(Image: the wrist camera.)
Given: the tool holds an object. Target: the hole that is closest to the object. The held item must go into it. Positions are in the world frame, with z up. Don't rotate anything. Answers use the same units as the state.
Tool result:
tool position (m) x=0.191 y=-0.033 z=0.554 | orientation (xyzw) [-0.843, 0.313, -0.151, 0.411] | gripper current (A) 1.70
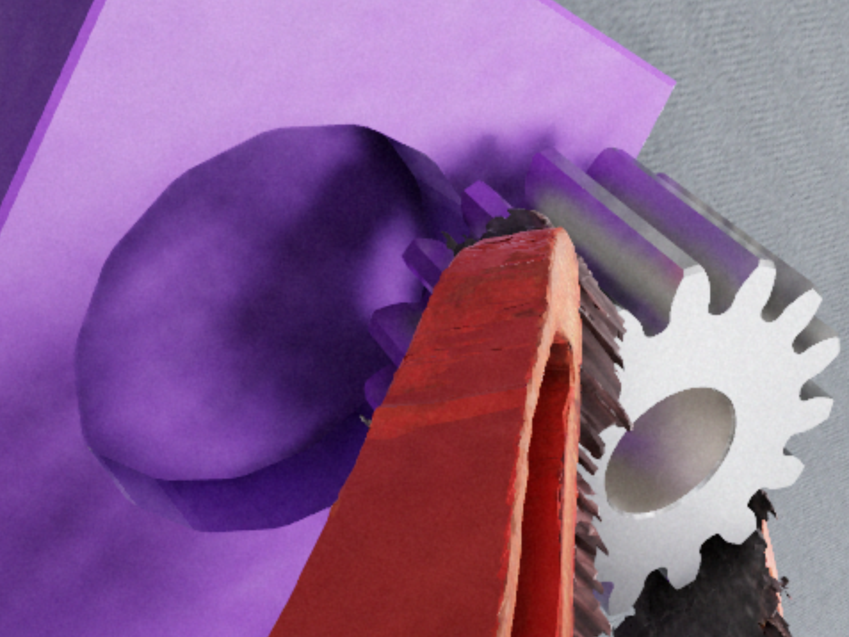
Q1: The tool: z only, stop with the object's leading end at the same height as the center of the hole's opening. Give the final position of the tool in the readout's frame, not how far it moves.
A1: x=0.191 y=-0.033 z=0.548
